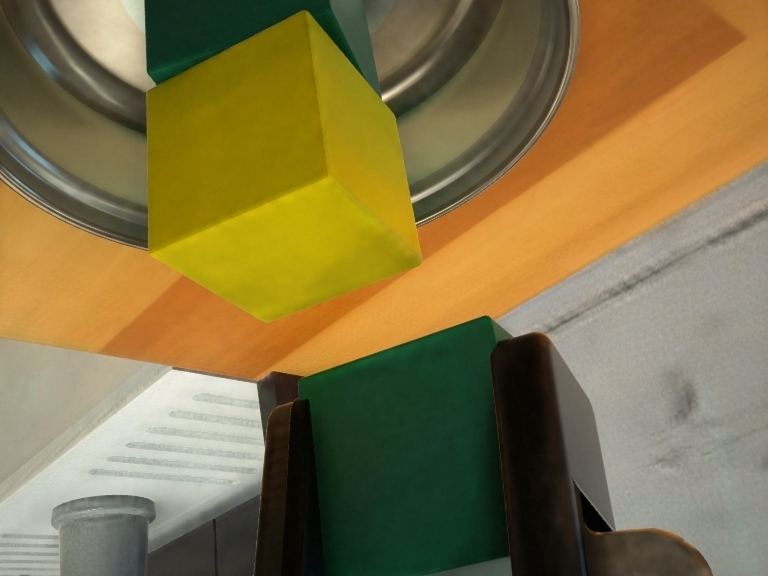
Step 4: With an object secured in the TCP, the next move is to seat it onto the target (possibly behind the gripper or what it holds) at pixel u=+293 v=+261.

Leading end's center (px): (433, 374)
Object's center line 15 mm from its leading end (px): (451, 475)
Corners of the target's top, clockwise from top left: (144, 255), (329, 175), (426, 266), (265, 326)
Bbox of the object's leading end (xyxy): [294, 311, 558, 422]
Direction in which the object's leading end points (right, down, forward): [-0.14, -0.88, 0.45]
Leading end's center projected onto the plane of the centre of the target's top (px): (415, 275)
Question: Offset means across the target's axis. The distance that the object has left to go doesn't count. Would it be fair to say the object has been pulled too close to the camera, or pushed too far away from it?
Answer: pushed
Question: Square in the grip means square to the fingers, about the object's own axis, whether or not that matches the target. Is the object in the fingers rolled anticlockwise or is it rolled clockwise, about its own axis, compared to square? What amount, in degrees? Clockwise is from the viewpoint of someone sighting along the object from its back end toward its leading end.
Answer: 1° anticlockwise
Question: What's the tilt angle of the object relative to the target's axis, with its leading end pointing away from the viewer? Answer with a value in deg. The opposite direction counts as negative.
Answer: -1
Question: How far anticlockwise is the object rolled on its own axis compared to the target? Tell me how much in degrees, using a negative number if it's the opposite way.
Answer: 1
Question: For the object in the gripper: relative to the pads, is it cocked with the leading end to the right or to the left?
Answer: Left
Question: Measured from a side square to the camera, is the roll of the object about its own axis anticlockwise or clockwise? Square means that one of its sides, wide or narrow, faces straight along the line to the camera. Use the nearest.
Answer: Anticlockwise
